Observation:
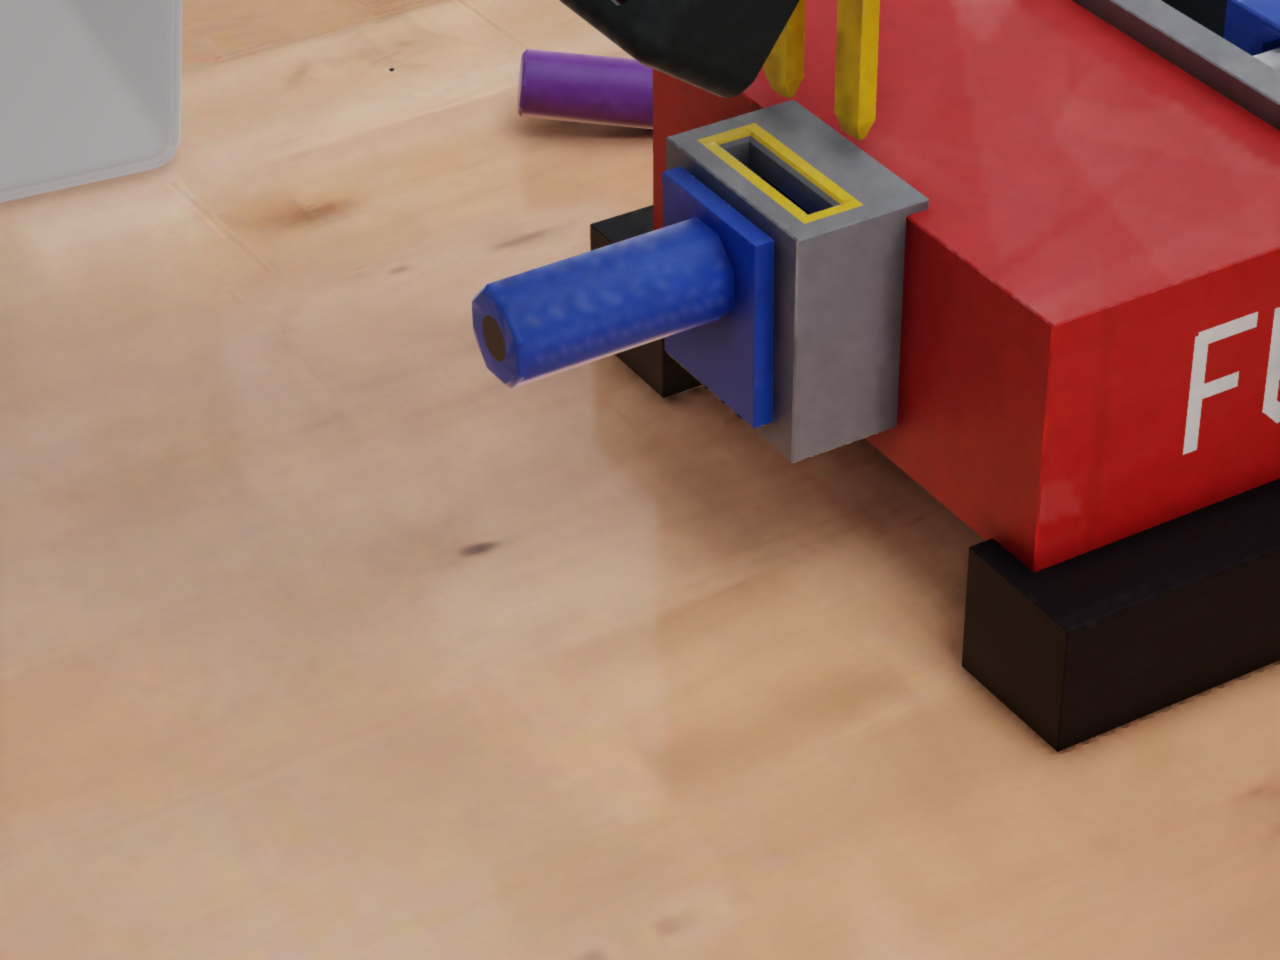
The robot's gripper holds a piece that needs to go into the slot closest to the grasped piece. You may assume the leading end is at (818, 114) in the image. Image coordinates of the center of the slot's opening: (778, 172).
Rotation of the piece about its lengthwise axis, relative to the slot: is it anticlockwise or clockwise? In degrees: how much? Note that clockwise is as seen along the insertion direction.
anticlockwise, 7°
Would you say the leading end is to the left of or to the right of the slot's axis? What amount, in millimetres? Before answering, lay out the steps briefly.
Leading end at (818, 114), slot at (778, 172)
Gap along the axis ≈ 3.4 mm
Pushed straight in, it lands at (817, 131)
Its miss has a component of 37.8 px to the right
Scale that way ≈ 5.78 px/mm
Offset = 37.8 / 5.78 = 6.5 mm
=> right, 6.5 mm
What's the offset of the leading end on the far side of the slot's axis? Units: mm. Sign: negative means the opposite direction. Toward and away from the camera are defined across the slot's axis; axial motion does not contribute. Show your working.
Leading end at (818, 114), slot at (778, 172)
Gap along the axis ≈ 3.4 mm
Pushed straight in, it lands at (817, 131)
Its miss has a component of 41.1 px further from the camera
Scale that way ≈ 2.81 px/mm
Offset = 41.1 / 2.81 = 14.6 mm
=> 14.6
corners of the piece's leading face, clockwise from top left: (768, 90), (779, 85), (869, 139), (858, 143)
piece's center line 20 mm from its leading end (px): (821, 10)
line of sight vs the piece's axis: 61°
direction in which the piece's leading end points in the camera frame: [0.01, 0.82, 0.57]
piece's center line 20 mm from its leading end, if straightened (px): (821, 10)
